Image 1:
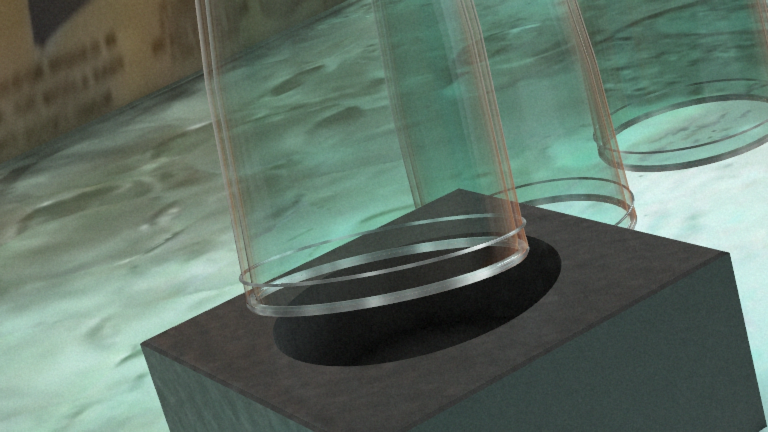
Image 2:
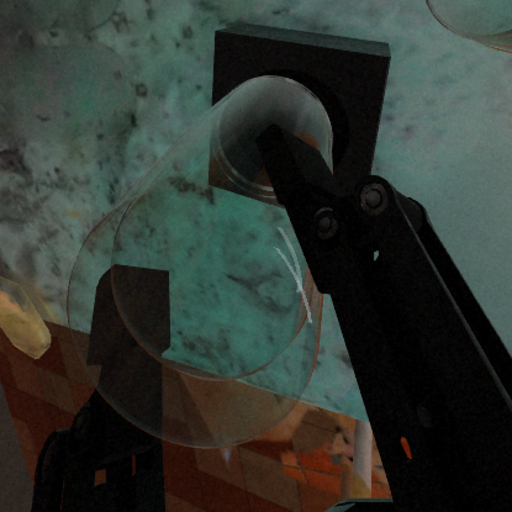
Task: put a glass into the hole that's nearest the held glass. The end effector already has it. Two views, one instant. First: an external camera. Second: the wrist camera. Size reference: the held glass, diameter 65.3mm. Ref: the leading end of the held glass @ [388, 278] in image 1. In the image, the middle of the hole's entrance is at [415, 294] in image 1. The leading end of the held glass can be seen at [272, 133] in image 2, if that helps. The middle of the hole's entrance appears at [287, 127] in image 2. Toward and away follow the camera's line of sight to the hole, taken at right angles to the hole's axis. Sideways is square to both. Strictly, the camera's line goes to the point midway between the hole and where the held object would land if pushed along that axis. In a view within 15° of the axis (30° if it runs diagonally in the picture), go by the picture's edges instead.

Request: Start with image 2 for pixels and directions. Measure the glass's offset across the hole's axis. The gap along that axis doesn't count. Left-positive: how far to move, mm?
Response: -5 mm
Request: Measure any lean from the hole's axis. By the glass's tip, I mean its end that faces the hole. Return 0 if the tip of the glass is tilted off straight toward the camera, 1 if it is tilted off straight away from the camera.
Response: 1
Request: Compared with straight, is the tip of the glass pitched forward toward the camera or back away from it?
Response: The tip is pitched back away from the camera.
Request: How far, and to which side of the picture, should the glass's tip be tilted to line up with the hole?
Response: 4.7° to the right
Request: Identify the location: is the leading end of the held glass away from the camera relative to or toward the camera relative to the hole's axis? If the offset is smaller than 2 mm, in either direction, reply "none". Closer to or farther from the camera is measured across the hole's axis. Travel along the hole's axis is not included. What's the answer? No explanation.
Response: Away
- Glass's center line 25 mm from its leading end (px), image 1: [366, 170]
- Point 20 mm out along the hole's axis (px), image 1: [393, 215]
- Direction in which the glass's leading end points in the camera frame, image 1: [0.20, 0.97, 0.13]
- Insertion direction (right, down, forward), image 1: [0.26, 0.91, 0.33]
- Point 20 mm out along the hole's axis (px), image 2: [276, 143]
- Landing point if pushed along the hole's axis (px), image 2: [276, 127]
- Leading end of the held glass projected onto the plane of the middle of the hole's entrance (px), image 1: [396, 308]
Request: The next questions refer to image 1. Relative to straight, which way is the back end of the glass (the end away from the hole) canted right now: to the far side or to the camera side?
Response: Far side
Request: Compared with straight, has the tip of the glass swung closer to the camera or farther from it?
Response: closer
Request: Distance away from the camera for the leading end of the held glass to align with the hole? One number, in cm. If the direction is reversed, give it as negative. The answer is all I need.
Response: +0.5
